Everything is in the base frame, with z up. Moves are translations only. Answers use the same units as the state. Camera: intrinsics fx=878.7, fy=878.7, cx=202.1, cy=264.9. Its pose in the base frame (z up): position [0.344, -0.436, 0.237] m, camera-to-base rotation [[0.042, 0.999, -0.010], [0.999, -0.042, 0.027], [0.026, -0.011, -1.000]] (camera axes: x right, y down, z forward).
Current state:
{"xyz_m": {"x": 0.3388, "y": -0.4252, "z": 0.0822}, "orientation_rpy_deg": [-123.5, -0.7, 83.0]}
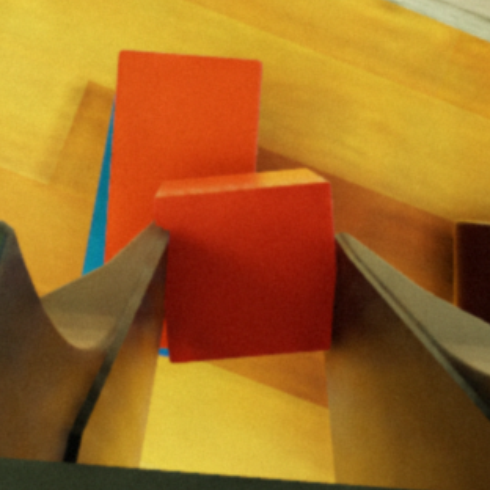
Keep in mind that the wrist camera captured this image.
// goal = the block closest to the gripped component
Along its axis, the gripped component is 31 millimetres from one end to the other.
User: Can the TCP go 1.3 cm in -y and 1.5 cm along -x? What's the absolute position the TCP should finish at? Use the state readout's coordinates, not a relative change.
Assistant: {"x": 0.3238, "y": -0.4382, "z": 0.0822}

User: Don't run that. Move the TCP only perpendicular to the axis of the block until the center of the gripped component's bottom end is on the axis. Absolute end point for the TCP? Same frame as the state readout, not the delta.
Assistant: {"x": 0.3292, "y": -0.4366, "z": 0.0822}

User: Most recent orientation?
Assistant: [-123.5, -0.7, 83.0]
